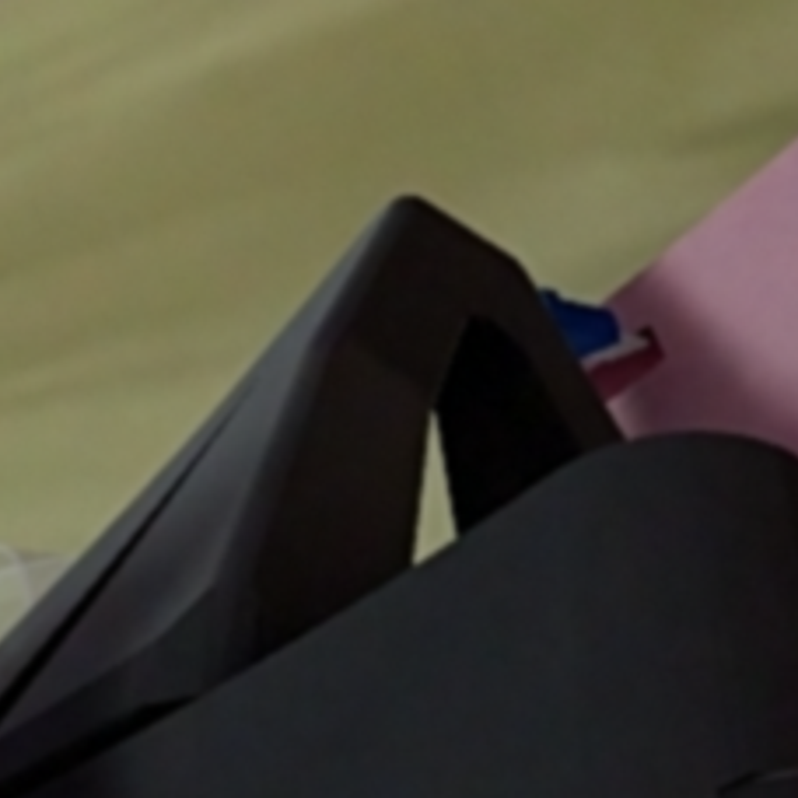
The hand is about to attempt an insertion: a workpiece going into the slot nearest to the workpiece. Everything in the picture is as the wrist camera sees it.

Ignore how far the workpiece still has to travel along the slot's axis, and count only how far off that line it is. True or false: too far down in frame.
False

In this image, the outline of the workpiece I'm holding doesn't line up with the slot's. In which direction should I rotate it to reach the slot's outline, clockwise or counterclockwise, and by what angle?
Counterclockwise, 15°.

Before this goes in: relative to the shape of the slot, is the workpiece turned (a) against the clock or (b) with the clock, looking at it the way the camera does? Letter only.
b

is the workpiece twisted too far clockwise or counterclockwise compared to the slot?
clockwise
